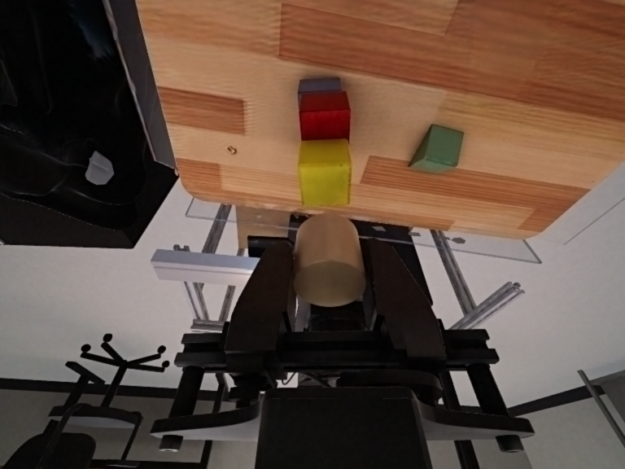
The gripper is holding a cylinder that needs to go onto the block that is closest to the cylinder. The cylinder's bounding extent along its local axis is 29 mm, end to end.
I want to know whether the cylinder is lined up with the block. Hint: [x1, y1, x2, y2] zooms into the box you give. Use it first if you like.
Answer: [250, 150, 440, 340]
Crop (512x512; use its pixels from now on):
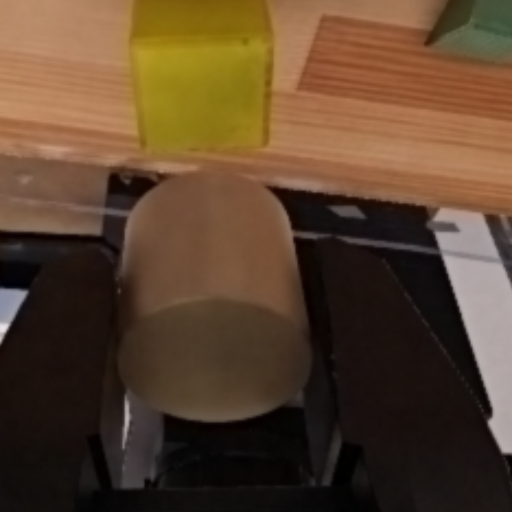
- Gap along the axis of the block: 36.1 mm
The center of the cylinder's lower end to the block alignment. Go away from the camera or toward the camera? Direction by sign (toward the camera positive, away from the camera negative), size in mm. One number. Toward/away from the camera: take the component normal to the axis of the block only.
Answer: 2.5
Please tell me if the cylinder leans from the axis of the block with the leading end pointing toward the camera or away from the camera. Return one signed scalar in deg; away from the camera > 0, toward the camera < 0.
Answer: 6.0
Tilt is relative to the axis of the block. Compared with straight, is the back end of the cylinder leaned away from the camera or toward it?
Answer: Toward the camera
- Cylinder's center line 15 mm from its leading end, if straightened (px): [209, 303]
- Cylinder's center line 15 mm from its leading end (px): [210, 297]
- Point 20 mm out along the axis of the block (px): [203, 164]
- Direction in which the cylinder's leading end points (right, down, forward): [0.01, -0.65, 0.76]
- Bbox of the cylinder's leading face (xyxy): [125, 168, 290, 293]
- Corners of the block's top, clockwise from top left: [126, 44], [273, 37], [268, 151], [140, 156]
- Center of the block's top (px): [201, 101]
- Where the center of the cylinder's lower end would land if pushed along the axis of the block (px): [204, 111]
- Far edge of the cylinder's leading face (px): [208, 293]
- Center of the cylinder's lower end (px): [207, 235]
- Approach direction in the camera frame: [0.02, -0.73, 0.69]
